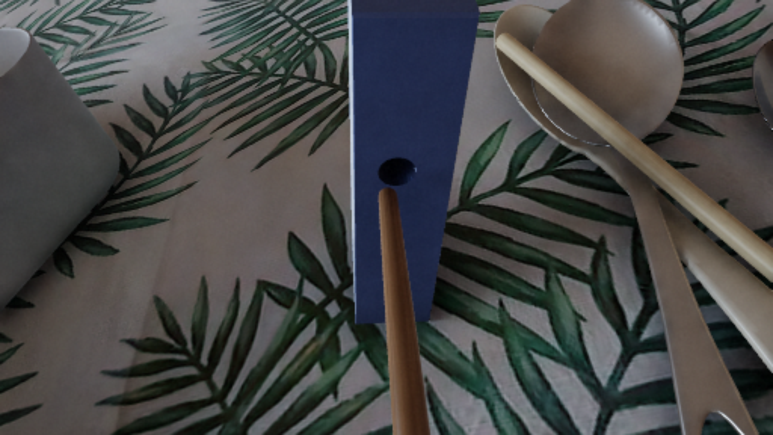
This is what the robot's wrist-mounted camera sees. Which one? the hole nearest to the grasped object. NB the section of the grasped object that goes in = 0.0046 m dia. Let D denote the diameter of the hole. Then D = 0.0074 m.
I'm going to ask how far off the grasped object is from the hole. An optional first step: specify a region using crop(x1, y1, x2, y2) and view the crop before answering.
crop(280, 120, 440, 280)
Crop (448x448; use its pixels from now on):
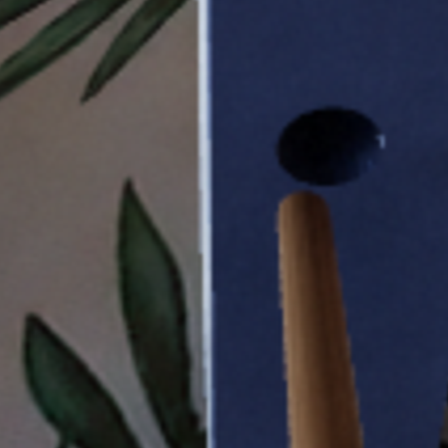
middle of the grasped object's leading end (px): [302, 202]
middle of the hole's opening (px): [329, 147]
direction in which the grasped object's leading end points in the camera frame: [-0.07, -0.74, 0.67]
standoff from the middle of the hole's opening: 3.4 mm
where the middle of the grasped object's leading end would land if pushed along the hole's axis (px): [299, 169]
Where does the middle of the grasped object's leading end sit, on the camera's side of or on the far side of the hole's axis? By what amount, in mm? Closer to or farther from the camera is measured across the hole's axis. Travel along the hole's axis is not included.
1.7 mm to the far side
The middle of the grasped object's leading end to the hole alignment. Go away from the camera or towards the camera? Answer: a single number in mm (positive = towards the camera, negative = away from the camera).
1.7
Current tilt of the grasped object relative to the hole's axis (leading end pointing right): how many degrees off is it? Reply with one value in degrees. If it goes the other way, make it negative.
0
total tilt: 0°
